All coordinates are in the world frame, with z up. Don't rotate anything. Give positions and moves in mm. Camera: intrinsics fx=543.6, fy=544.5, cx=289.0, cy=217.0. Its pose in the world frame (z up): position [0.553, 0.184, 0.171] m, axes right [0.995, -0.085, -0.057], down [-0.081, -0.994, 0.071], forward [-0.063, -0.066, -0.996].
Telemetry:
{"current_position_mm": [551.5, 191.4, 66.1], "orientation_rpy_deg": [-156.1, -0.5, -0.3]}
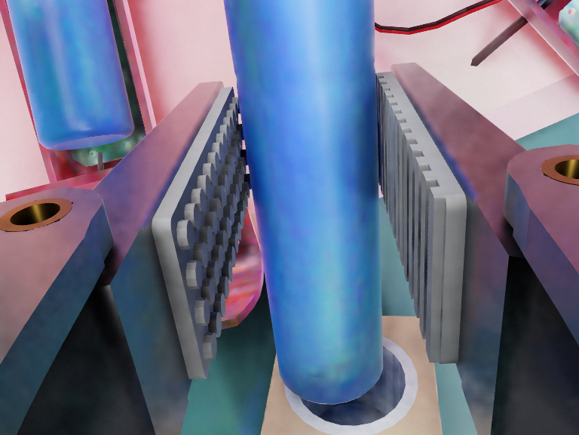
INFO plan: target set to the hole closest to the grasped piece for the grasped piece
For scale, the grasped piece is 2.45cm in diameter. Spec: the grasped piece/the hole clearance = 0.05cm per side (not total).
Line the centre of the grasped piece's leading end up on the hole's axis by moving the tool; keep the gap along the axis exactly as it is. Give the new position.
[555.8, 190.3, 68.0]
